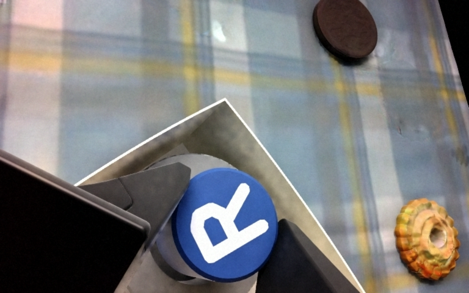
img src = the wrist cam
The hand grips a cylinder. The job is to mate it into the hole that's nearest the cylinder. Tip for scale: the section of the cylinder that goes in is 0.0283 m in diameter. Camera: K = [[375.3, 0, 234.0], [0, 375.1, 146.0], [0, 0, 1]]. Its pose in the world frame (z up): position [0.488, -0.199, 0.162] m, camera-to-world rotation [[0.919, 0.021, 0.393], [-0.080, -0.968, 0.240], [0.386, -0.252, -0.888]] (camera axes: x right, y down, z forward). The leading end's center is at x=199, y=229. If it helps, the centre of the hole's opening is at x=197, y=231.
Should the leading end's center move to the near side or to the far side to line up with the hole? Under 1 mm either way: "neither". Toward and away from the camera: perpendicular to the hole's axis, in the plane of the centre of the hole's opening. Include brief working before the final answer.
Leading end at x=199, y=229, hole at x=197, y=231
Gap along the axis ≈ 2.7 mm
Pushed straight in, it lands at x=196, y=230
Its miss has a component of 0.5 px to the near side
Scale that way ≈ 2.98 px/mm
Offset = 0.5 / 2.98 = 0.2 mm
So: neither

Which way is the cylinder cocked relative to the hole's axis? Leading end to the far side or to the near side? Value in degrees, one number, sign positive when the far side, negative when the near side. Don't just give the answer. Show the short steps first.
Leading end at x=199, y=229
20 mm back along its center line: x=217, y=225
If it were straight, that would be at x=221, y=225
The difference has a component of 4.3 px to the near side
At about 3.49 px/mm, that's 4.3 / 3.49 = 1.2 mm
Its rear end leans asin(1.2 / 20) = 3° that way, so its leading end points to the far side
So: 3

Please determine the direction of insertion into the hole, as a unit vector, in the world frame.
[0.00, 0.00, -1.00]

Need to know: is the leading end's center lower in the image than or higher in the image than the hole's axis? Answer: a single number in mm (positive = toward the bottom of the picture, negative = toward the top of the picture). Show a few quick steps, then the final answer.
Leading end at x=199, y=229, hole at x=197, y=231
Gap along the axis ≈ 2.7 mm
Pushed straight in, it lands at x=196, y=230
Its miss has a component of 1.5 px toward the top of the picture
Scale that way ≈ 3.16 px/mm
Offset = 1.5 / 3.16 = 0.5 mm
So: -0.5

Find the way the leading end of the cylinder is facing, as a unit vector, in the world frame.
[0.06, -0.01, -1.00]

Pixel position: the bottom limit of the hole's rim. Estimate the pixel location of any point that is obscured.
x=204, y=283

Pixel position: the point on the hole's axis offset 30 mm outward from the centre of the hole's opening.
x=232, y=225
